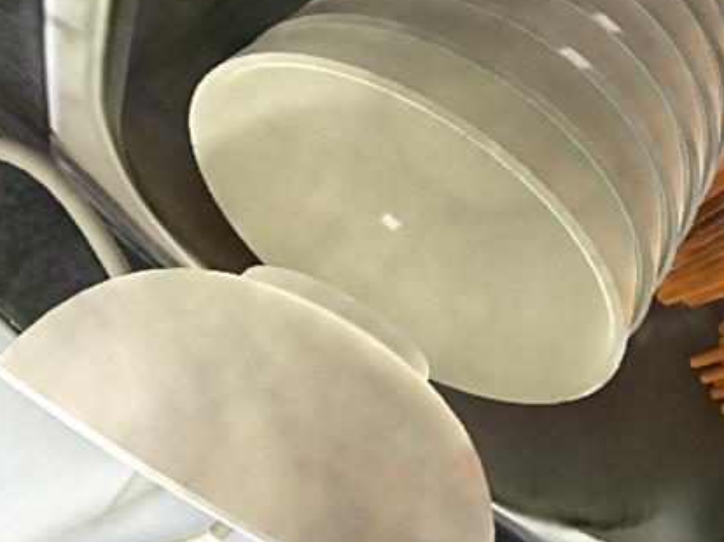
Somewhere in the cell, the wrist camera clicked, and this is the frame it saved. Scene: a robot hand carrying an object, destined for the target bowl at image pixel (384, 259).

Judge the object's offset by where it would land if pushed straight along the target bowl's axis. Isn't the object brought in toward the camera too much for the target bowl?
No

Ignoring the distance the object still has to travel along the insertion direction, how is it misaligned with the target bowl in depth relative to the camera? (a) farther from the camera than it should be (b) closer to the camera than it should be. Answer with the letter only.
a

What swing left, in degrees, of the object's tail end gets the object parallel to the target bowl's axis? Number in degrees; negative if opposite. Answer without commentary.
5

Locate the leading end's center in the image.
(333, 329)

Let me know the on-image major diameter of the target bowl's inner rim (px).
480

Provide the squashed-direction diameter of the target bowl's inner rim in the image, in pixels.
224

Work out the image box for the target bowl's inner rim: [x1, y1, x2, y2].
[195, 68, 611, 396]

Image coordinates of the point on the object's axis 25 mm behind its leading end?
(280, 421)

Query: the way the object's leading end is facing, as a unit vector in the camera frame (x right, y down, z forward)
[0.46, -0.77, 0.45]

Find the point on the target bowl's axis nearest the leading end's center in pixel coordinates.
(342, 319)

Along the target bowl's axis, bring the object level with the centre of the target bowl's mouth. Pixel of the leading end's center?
(373, 272)
